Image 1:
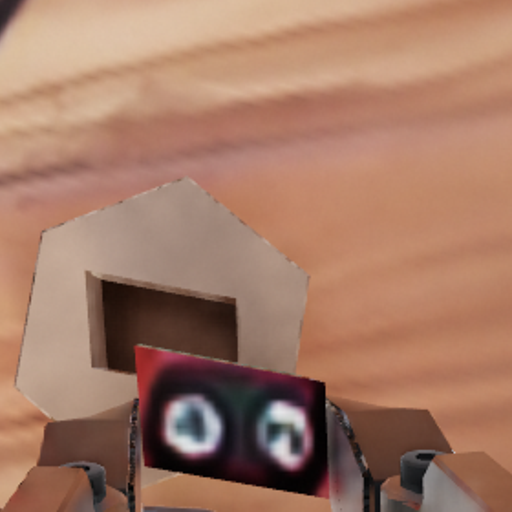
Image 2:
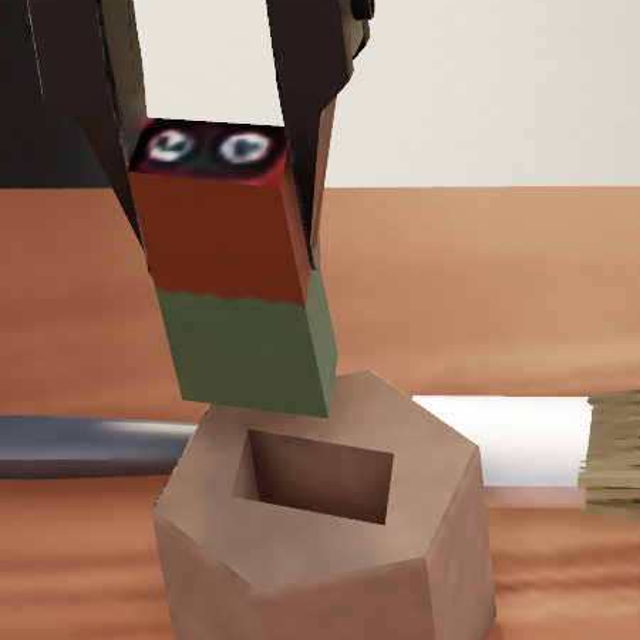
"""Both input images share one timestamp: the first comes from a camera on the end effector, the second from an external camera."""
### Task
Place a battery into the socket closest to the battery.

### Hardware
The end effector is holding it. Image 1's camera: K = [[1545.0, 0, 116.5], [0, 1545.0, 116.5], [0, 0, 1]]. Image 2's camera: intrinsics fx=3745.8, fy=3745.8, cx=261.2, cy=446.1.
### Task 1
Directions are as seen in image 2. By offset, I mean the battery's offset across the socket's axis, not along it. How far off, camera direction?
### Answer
15.0 mm too far from the camera.
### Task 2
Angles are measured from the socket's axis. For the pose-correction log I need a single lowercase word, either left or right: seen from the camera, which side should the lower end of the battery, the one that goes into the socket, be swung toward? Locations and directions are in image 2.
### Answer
left
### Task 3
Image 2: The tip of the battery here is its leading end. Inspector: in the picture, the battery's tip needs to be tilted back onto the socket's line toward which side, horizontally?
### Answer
Left
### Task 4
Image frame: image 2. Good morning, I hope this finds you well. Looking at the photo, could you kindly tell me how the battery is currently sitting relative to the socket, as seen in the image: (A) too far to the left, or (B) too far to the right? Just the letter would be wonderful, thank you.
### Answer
A
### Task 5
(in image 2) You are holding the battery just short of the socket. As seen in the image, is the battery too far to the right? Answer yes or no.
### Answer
No
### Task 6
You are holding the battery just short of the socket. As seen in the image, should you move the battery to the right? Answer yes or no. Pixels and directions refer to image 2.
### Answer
Yes
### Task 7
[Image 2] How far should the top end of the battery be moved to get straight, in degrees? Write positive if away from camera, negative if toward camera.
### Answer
-2°
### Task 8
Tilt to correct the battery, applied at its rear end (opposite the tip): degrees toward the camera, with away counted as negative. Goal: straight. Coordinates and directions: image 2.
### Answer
2°
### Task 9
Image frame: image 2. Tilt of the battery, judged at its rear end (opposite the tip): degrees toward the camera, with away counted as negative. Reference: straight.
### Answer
-2°
